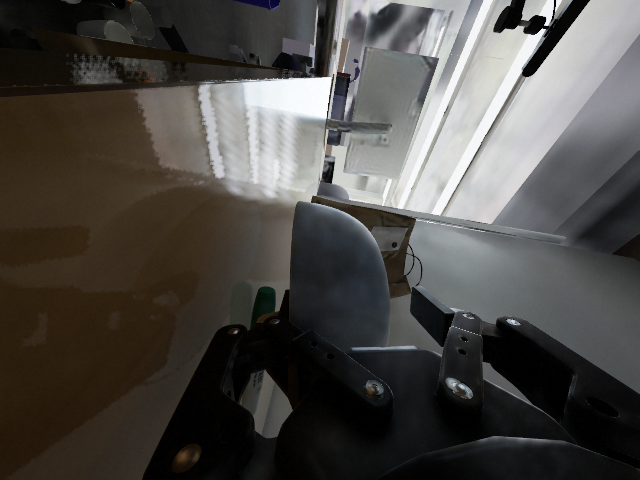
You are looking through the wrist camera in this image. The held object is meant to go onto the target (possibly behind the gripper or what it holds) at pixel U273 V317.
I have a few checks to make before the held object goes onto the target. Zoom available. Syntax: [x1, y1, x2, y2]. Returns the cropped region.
[140, 150, 430, 440]
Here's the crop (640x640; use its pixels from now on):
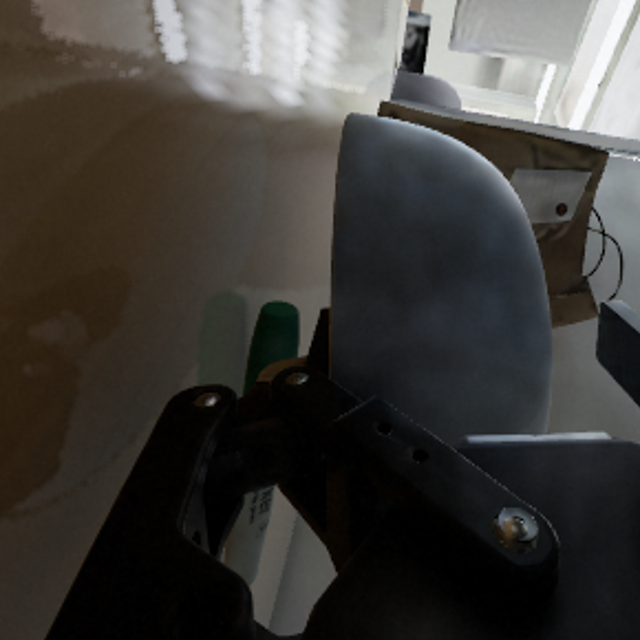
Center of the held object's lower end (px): (353, 319)
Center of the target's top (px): (293, 369)
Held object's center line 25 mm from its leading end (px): (411, 318)
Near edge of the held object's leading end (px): (328, 293)
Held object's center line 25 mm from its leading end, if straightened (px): (410, 330)
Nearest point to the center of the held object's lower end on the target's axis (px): (341, 378)
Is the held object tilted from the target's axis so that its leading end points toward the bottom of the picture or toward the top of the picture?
Down
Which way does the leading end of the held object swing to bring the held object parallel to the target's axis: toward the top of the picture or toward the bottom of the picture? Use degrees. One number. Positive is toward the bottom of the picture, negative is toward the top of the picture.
-10.7
